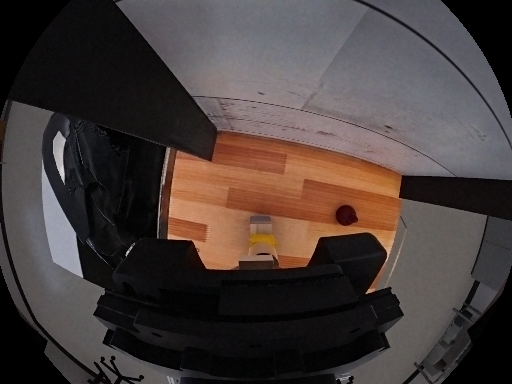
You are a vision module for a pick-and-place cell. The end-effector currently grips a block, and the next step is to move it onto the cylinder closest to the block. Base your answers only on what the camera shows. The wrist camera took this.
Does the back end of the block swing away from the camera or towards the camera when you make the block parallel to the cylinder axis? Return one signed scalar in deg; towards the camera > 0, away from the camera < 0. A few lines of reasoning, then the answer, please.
Leading end at (255, 269)
10 mm back along its center line: (256, 273)
If it were straight, that would be at (255, 274)
The difference has a component of 0.8 px towards the camera
At about 0.95 px/mm, that's 0.8 / 0.95 = 0.8 mm
Its back end leans asin(0.8 / 10) = 5° that way, so its leading end points away from the camera
Final answer: -5
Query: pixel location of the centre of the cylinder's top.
(263, 266)
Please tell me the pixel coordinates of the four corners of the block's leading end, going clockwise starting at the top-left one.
(239, 255), (271, 254), (271, 282), (240, 282)
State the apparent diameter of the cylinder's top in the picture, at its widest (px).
32 px
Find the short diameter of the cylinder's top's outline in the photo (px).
27 px
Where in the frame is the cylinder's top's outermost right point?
(279, 265)
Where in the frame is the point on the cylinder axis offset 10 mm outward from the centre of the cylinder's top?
(264, 272)
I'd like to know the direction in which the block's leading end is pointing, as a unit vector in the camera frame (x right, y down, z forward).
[-0.02, 0.00, 1.00]
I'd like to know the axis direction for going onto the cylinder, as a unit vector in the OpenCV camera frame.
[0.00, -0.09, 1.00]
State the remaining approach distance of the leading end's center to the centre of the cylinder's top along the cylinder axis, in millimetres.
3.9 mm
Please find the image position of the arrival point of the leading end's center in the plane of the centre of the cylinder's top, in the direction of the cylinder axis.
(255, 267)
